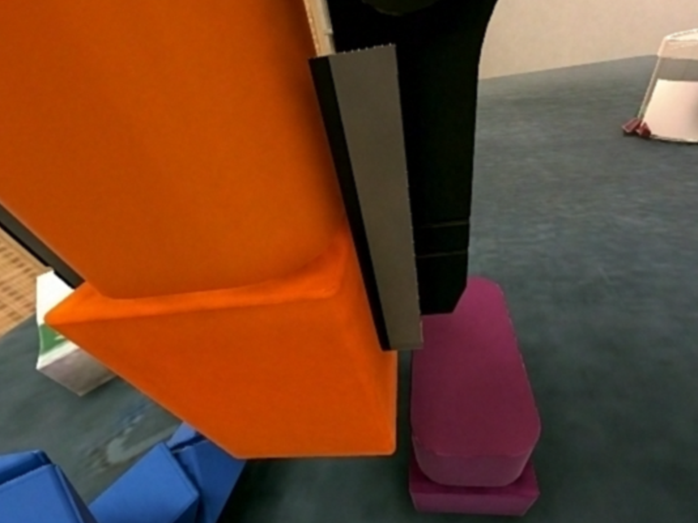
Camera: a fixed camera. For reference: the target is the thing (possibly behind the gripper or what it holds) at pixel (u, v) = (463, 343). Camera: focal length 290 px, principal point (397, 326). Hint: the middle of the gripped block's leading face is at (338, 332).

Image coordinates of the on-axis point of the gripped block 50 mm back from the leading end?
(238, 86)
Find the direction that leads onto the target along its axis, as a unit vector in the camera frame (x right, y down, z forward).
[0.12, 0.70, 0.70]
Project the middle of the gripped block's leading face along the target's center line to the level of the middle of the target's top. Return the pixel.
(347, 353)
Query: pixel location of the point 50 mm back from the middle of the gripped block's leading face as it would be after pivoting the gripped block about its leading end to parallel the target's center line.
(243, 85)
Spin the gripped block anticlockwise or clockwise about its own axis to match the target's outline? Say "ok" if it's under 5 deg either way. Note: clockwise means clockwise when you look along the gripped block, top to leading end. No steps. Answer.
ok
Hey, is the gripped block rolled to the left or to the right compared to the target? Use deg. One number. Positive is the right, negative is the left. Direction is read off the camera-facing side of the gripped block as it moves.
+3
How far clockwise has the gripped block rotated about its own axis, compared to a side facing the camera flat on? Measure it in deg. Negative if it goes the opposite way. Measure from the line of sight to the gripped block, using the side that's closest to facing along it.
+24
